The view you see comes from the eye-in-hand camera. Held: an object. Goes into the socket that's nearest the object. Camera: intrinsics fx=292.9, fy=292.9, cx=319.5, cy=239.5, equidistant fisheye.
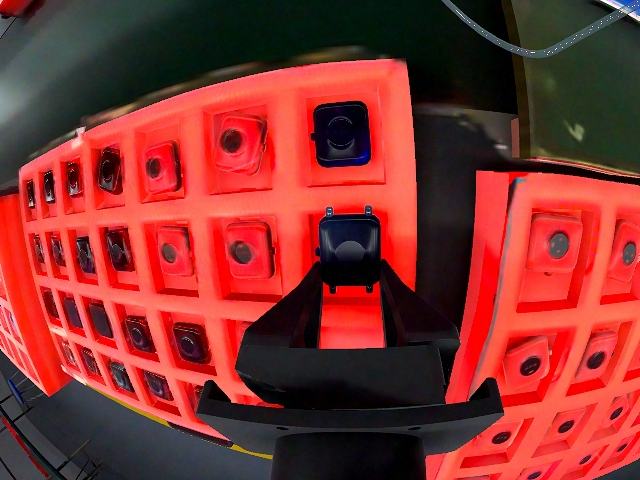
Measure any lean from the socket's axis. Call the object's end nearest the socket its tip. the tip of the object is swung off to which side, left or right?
left
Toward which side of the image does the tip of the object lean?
Left
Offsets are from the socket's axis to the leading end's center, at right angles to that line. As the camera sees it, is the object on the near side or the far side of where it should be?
the near side
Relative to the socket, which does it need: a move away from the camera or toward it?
away
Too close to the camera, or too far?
Too close.
